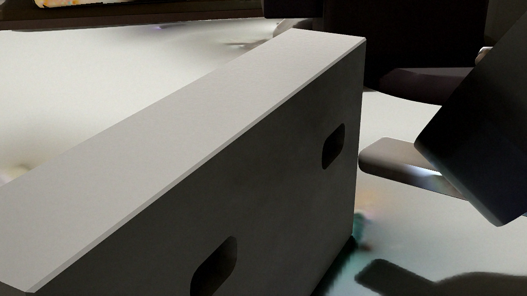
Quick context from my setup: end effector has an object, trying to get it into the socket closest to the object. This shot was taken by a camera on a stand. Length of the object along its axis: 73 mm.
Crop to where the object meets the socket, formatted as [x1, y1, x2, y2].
[300, 90, 480, 270]
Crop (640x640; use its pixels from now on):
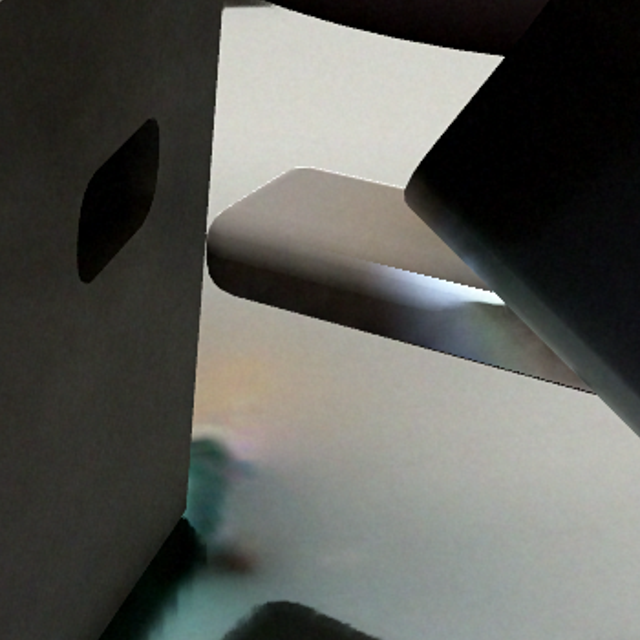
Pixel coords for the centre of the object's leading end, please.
(242, 222)
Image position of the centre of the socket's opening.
(119, 199)
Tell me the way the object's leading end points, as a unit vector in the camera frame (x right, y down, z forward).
[-0.75, -0.21, 0.63]
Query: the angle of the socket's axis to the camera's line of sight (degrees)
71.7°
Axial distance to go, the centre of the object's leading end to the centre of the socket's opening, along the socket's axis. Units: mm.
7.1 mm
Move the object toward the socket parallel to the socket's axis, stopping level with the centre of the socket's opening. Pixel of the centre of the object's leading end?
(162, 205)
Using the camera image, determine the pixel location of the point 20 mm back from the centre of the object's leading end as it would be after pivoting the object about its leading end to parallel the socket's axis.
(483, 274)
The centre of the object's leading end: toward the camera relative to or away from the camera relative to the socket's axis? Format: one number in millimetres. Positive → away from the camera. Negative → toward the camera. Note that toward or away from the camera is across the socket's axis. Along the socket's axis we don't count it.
11.6
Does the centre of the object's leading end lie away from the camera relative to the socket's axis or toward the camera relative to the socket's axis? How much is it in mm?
away, 11.6 mm
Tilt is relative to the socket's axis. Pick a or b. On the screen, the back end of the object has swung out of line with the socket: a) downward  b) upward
a
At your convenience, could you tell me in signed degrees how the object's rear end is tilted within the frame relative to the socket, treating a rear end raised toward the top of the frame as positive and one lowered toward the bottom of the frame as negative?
-1.5°
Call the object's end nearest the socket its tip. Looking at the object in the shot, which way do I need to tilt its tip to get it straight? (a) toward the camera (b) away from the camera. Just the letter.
a
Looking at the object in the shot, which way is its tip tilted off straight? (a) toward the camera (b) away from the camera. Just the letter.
b
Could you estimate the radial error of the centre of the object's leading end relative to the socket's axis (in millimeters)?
11.6 mm
